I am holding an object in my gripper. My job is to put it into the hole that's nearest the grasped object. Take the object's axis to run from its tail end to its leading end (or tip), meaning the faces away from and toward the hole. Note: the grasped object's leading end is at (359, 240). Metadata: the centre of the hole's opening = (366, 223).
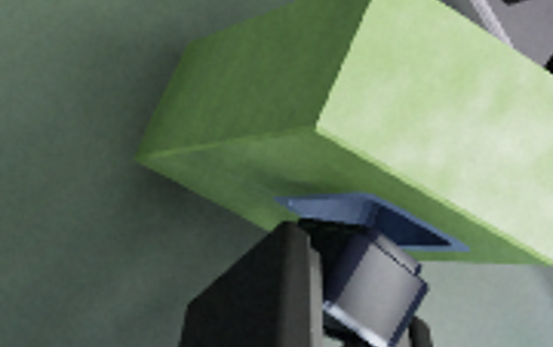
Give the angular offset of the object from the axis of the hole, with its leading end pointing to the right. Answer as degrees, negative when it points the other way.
8.5
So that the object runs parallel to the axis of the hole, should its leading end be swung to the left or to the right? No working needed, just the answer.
left
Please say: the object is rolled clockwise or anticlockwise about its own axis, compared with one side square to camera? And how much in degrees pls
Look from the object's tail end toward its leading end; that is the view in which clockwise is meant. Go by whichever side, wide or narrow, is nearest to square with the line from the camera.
26.2 deg clockwise
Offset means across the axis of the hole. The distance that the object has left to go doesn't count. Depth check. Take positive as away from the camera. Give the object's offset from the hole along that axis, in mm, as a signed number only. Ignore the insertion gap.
-6.2
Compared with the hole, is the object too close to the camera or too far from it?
Too close
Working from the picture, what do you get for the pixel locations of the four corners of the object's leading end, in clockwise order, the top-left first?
(296, 215), (372, 225), (428, 268), (347, 253)
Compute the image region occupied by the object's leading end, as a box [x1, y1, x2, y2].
[296, 215, 428, 268]
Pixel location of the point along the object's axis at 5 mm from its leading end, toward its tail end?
(341, 269)
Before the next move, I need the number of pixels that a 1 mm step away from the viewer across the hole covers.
1.4
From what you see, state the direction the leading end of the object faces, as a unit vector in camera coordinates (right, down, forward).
[0.51, -0.81, 0.28]
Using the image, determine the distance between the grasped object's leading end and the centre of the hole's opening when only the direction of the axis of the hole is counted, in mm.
4.1
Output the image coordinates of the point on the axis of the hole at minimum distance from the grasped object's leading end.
(355, 247)
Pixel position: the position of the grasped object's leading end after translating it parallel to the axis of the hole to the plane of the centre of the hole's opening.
(369, 214)
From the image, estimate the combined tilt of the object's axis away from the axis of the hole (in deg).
8.5
